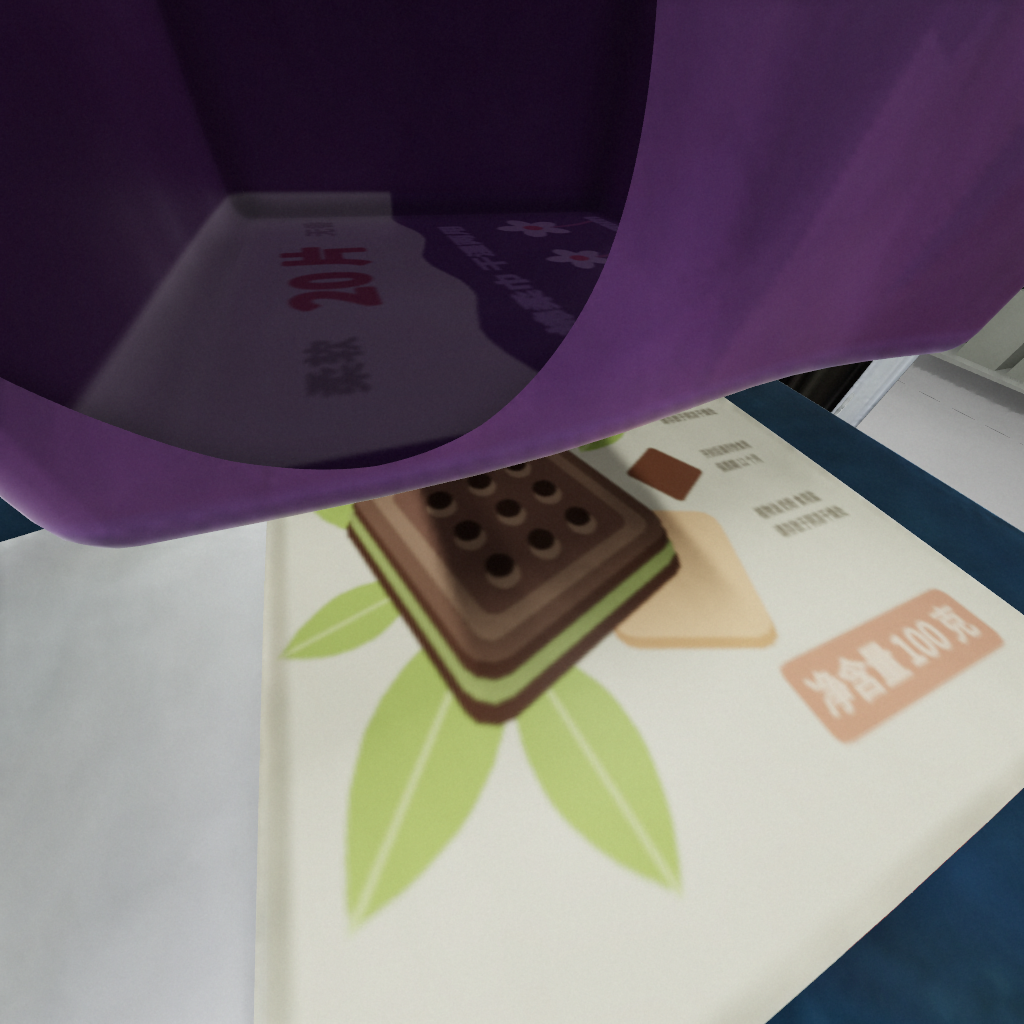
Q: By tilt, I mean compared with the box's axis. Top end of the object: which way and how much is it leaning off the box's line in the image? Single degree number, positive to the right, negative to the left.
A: -2°
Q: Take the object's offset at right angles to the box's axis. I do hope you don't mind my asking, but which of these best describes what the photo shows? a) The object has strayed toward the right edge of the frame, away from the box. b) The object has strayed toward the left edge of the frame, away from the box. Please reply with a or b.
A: b
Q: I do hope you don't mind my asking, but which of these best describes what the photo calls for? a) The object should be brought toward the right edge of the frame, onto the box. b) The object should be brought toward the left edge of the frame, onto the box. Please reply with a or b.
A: a
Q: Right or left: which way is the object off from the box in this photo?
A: It's off to the left.
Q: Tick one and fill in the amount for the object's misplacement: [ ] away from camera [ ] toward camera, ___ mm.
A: Toward camera, 11 mm
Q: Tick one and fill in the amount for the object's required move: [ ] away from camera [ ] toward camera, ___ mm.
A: Away from camera, 11 mm
